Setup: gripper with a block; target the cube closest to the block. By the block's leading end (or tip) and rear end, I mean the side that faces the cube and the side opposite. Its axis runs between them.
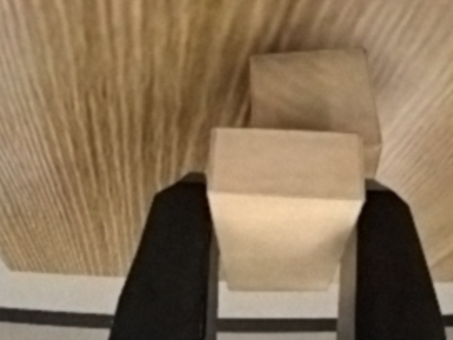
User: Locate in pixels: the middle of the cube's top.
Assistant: (317, 181)
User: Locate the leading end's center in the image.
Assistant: (281, 199)
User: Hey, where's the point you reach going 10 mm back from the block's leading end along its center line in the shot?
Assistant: (281, 238)
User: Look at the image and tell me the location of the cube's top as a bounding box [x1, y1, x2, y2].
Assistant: [251, 144, 385, 212]
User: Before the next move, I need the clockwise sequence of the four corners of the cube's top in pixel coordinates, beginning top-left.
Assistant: (251, 153), (385, 144), (369, 204), (262, 212)
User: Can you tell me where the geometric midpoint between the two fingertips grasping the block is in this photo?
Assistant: (283, 200)
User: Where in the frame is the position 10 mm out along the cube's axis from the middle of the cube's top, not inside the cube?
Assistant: (321, 219)
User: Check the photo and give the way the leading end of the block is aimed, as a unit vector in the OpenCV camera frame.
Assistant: [0.03, -0.90, 0.43]
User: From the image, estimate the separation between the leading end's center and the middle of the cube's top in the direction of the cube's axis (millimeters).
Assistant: 4.8
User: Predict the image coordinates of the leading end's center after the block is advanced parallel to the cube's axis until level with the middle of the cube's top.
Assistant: (280, 181)
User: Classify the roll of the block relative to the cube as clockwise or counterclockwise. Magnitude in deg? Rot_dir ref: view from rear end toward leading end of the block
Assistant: 4.6 deg clockwise
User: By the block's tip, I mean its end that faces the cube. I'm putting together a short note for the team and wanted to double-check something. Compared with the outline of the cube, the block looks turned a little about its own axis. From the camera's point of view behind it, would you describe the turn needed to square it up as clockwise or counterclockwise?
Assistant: Counterclockwise
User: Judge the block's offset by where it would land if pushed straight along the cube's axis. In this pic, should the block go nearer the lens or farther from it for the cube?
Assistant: Farther
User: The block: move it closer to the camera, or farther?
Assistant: Farther
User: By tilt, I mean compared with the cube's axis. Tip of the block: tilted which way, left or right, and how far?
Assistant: 4.0° to the right
